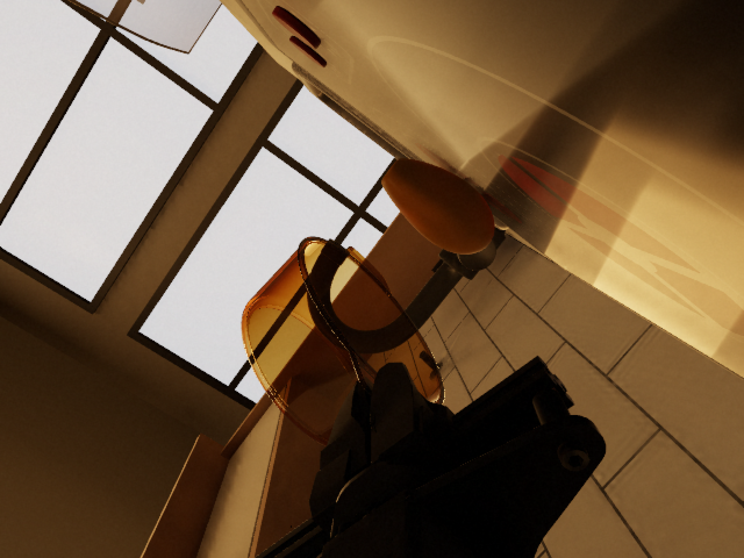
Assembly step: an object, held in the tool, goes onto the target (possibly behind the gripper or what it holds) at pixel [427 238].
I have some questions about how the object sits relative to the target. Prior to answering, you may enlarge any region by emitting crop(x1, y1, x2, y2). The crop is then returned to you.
crop(180, 140, 530, 490)
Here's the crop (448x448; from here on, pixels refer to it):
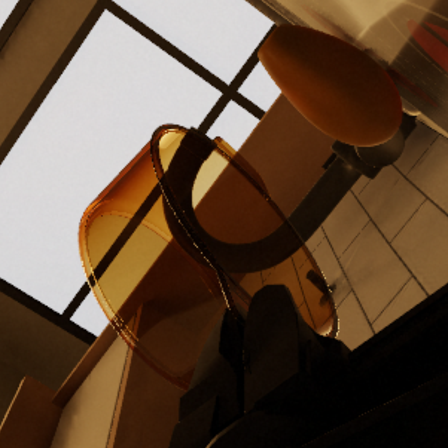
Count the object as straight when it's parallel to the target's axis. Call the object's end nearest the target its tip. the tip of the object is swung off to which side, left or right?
right
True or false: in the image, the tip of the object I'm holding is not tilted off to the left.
True
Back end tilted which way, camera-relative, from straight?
Away from the camera.
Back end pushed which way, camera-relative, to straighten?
Toward the camera.
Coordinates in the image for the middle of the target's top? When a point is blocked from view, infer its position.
(316, 125)
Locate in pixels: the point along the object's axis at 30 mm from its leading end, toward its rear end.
(182, 282)
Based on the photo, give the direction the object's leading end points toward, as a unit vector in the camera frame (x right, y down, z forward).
[0.74, -0.62, -0.26]
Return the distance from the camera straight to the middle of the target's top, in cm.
21.0 cm
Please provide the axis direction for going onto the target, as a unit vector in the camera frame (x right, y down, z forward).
[0.59, -0.78, -0.18]
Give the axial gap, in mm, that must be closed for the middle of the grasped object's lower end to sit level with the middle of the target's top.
37.3 mm
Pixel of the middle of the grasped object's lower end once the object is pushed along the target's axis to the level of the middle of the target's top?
(324, 132)
